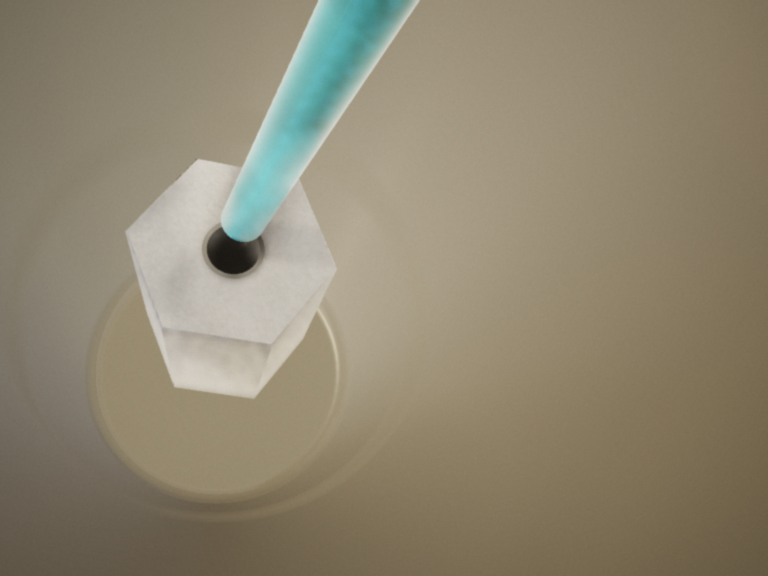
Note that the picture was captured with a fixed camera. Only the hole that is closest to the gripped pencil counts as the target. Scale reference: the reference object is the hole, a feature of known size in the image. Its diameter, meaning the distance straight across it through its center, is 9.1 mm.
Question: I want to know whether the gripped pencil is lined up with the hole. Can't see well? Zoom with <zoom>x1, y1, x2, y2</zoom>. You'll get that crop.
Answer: <zoom>140, 110, 330, 300</zoom>
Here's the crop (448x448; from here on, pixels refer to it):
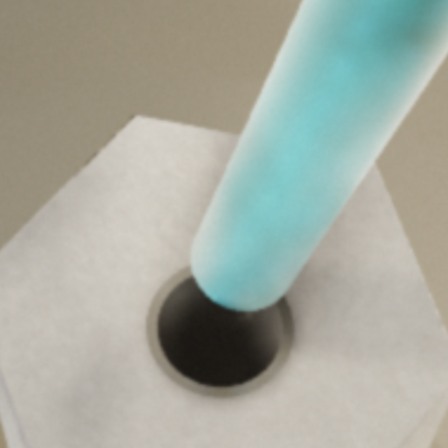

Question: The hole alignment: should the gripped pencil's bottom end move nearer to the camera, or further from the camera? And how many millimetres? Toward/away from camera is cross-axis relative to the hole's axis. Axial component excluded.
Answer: 1.6 mm nearer

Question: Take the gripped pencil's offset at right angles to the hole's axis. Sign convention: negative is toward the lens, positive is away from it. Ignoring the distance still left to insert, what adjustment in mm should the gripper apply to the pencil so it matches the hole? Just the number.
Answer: -1.6

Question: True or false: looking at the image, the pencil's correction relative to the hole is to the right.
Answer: False

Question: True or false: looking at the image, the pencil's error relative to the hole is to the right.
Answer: True

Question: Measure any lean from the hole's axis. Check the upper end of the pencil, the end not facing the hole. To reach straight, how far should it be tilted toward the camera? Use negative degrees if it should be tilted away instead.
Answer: -5°

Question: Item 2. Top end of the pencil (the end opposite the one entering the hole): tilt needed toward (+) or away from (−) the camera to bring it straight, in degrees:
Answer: -5°
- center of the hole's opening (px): (220,328)
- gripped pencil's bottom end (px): (240,265)
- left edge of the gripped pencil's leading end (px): (188,257)
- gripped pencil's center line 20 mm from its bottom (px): (291,174)
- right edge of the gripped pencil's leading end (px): (292,272)
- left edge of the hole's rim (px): (157,321)
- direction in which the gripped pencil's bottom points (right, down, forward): [-0.32, 0.19, 0.93]
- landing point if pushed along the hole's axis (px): (235,309)
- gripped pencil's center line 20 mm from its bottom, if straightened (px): (254,142)
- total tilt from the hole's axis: 8 deg
